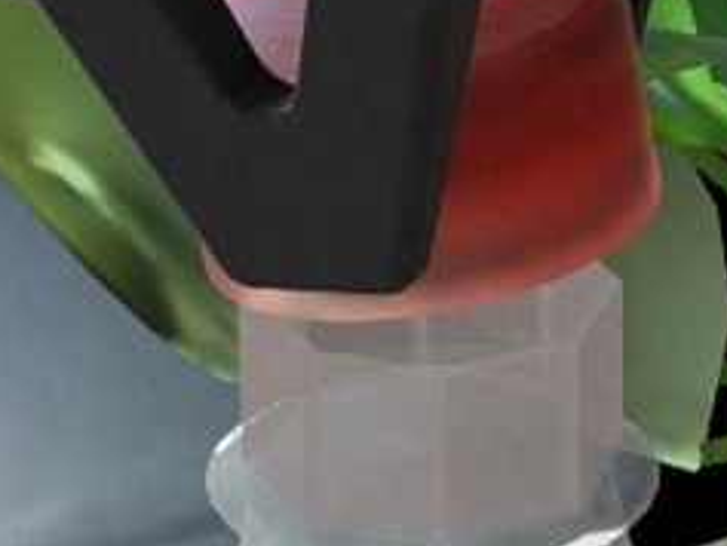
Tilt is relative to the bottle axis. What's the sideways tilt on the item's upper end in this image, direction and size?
Left, 9°

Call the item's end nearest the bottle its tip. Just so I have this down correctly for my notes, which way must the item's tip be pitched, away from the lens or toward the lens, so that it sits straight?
Away
